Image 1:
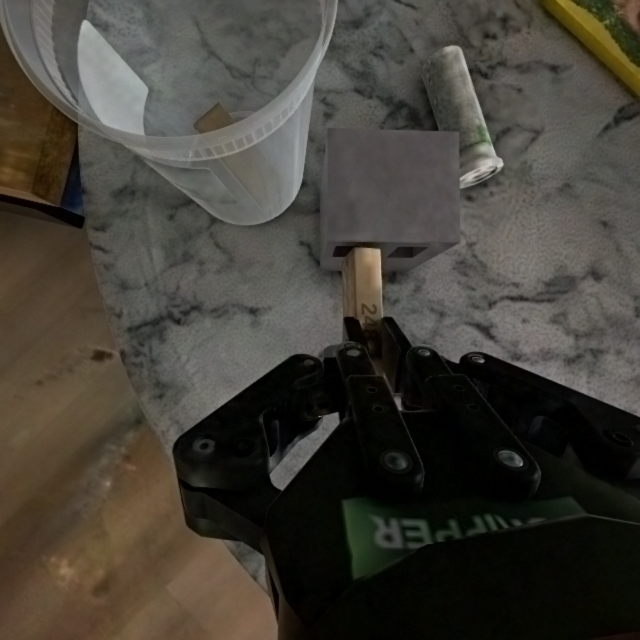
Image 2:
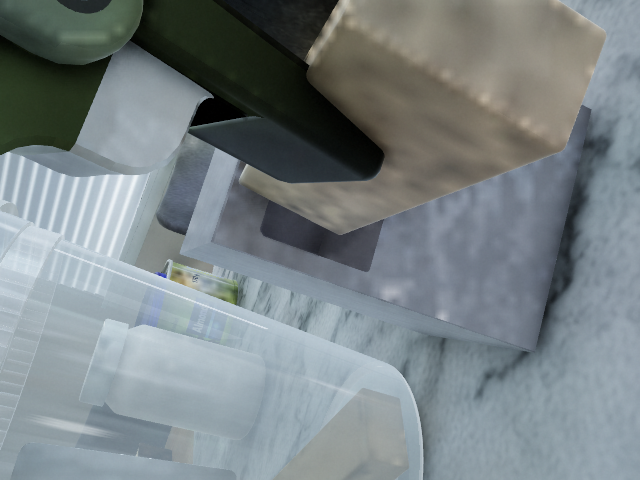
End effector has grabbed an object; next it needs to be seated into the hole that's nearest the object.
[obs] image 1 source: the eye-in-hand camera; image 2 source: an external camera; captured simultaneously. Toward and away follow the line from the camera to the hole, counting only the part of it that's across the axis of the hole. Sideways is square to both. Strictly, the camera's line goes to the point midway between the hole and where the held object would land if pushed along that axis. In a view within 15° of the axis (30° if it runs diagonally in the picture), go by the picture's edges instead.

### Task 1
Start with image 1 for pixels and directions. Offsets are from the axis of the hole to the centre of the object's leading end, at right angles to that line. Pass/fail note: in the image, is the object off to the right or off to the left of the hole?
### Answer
Off to the right

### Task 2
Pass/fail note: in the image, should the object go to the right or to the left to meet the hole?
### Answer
To the left

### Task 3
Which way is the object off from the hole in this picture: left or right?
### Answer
right

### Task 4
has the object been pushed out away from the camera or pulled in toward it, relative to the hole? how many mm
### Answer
pulled in toward the camera, 7 mm

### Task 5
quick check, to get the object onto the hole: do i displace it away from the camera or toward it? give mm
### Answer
away from the camera, 7 mm

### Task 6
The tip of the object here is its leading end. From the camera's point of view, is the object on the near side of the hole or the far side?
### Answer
The near side.

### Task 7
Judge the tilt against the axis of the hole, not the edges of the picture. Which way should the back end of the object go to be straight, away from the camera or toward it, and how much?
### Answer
Away from the camera, 5 degrees.

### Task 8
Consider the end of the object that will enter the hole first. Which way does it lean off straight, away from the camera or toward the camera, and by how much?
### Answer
Away from the camera, 5°

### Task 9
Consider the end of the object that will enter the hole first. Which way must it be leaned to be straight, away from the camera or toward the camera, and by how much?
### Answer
Toward the camera, 5°
